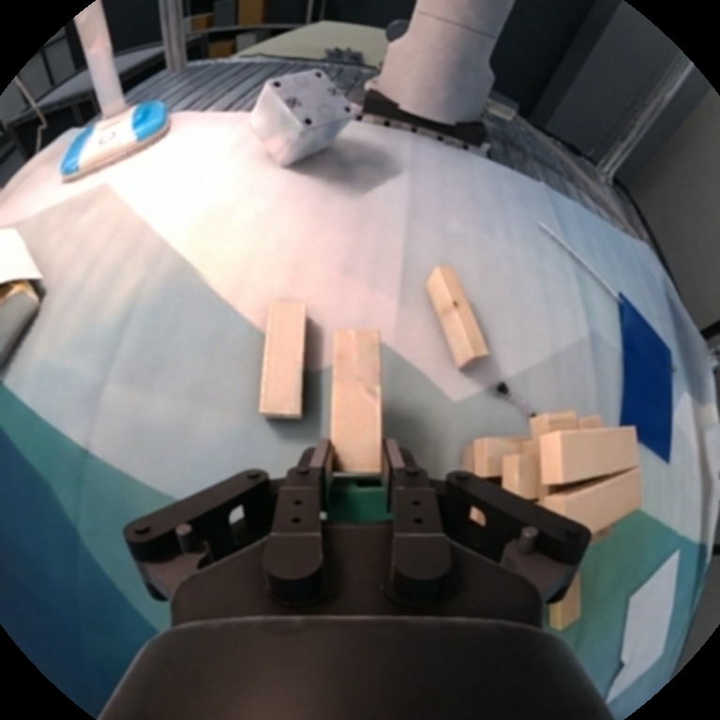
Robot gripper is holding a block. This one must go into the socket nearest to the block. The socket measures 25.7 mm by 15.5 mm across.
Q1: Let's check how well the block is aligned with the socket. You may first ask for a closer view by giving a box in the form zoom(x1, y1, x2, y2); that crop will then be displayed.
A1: zoom(210, 310, 440, 540)
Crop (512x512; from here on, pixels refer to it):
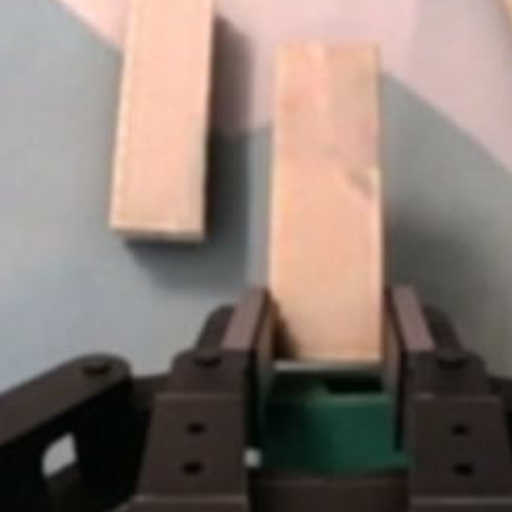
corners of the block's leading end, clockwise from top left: (267, 360), (277, 360), (382, 361), (382, 362)
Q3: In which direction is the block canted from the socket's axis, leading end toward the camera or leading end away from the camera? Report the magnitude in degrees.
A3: toward, 11.4°
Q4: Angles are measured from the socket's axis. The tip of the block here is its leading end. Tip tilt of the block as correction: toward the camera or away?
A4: As correction, the tip should be tilted 11.4° away from the camera.
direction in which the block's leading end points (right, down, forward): [-0.01, 0.94, -0.35]
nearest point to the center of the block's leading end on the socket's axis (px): (382, 364)
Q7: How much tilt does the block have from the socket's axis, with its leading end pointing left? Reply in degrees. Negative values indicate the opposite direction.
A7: -1.2
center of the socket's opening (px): (382, 384)
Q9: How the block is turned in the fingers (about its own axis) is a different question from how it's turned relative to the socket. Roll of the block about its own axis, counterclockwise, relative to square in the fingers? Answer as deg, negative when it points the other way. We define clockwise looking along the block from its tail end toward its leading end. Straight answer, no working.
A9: -4.5
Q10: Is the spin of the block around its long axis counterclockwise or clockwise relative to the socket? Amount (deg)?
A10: clockwise, 13.3°
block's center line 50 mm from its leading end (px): (329, 149)
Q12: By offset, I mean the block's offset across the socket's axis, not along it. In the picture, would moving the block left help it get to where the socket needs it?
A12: No
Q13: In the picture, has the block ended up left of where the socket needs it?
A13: Yes
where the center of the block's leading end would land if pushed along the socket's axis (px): (326, 381)
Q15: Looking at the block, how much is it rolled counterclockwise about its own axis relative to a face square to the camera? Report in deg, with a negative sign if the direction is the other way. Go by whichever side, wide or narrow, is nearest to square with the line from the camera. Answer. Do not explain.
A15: -4.6
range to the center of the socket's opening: 15.6 cm
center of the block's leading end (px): (327, 361)
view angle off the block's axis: 89.5°
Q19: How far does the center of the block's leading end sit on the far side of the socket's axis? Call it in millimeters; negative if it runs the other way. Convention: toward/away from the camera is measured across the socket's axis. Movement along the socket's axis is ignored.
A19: 1.9
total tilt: 11.5°
